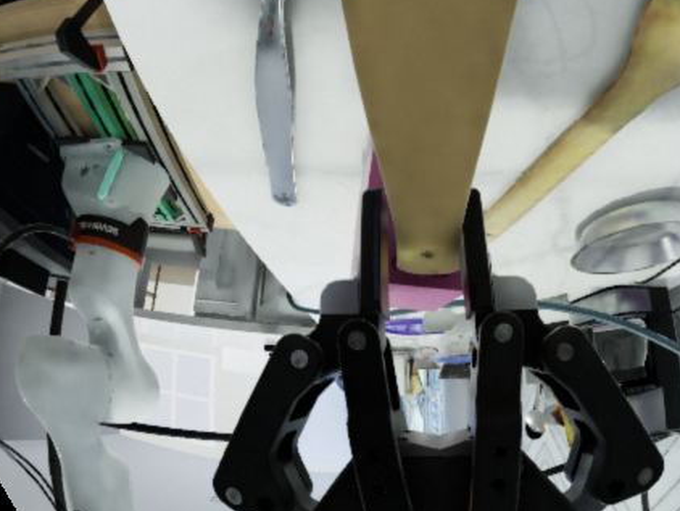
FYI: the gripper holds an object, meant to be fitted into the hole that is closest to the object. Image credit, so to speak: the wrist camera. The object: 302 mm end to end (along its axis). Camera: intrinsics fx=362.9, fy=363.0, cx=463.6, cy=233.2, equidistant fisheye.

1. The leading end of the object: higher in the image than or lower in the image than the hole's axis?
Lower

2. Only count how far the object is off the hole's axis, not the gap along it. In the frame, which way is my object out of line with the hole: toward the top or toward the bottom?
bottom

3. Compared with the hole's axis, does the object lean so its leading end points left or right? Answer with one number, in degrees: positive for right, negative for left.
18

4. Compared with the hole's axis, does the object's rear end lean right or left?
Left
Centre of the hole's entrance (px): (422, 265)
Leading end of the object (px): (429, 267)
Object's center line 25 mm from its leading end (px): (428, 246)
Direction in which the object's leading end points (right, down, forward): [-0.08, 0.37, 0.92]
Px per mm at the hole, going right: 2.2
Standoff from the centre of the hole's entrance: 9.9 mm
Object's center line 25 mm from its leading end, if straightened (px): (450, 246)
